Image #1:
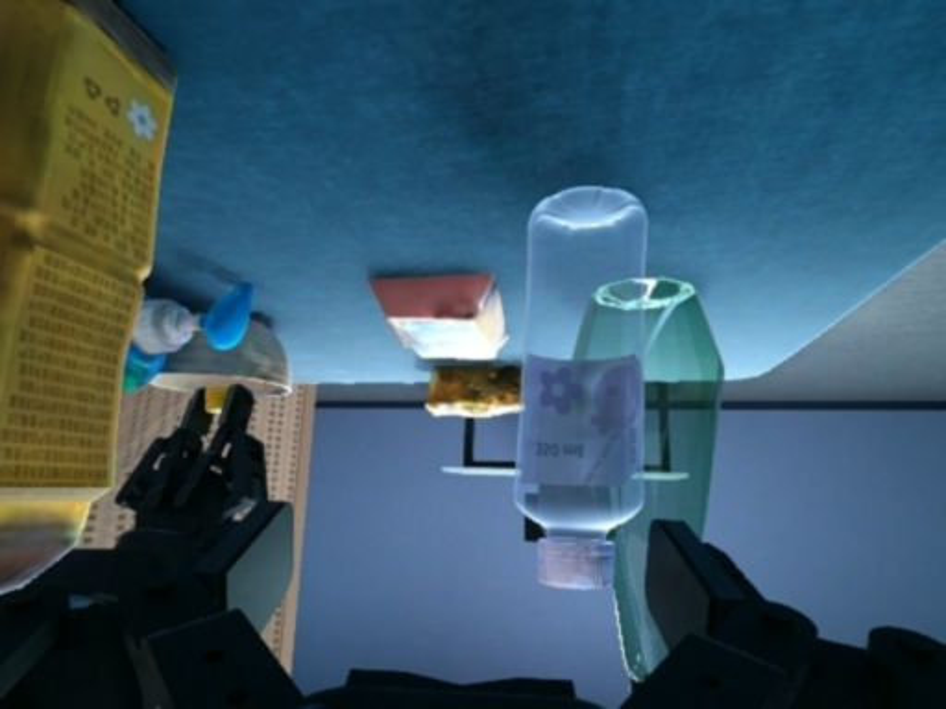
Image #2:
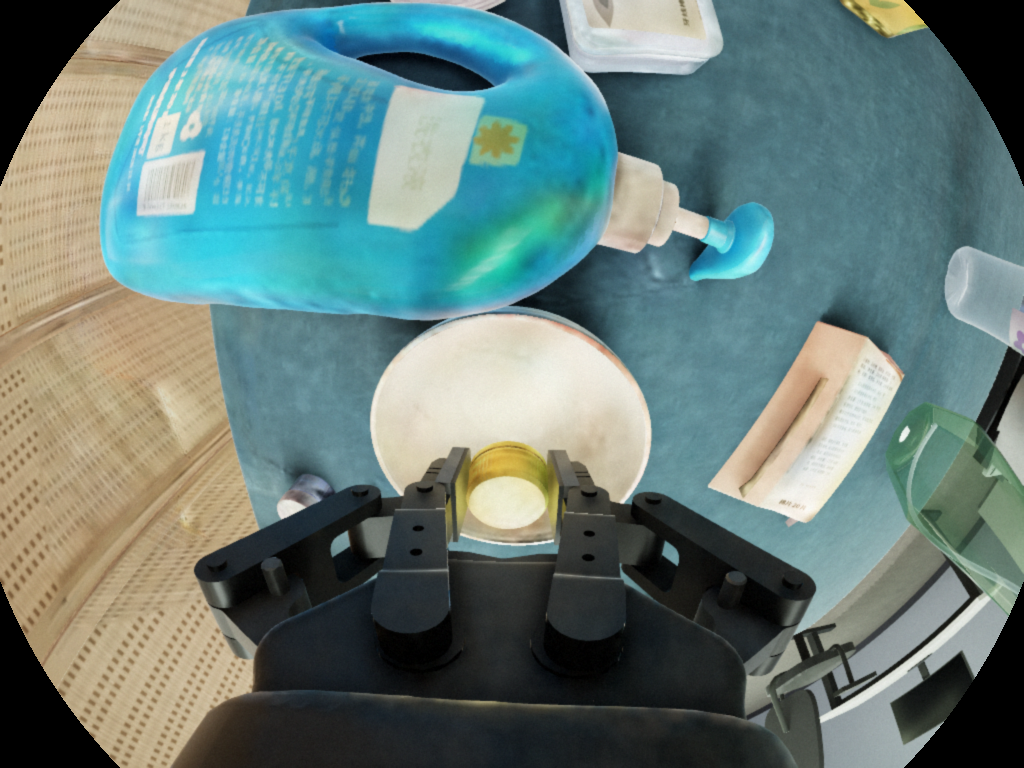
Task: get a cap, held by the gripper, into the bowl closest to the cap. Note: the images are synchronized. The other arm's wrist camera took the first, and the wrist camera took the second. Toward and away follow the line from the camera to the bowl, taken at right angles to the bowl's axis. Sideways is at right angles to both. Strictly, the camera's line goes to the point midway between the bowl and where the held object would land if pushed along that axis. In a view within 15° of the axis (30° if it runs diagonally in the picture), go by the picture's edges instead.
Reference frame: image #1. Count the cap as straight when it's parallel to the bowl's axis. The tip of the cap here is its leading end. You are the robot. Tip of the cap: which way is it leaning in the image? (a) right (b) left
b
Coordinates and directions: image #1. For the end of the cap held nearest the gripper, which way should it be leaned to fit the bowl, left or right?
left
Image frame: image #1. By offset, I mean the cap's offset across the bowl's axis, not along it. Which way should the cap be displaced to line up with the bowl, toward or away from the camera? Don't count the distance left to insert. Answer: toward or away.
toward
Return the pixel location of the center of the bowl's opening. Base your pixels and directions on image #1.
[219, 386]
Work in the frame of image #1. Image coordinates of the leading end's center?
[226, 389]
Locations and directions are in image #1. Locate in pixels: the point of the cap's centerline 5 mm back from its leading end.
[225, 395]
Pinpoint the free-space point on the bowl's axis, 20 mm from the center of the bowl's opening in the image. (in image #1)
[216, 410]
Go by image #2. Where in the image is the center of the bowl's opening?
[506, 455]
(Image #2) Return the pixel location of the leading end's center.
[508, 471]
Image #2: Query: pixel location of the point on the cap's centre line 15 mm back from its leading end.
[507, 497]
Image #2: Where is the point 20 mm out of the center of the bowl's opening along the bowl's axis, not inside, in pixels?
[501, 489]
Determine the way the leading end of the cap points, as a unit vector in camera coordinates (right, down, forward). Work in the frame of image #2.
[0.01, -0.46, 0.89]
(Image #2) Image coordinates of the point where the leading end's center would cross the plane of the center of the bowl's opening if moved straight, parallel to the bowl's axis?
[508, 469]
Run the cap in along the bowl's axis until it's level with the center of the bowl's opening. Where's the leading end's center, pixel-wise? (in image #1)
[226, 387]
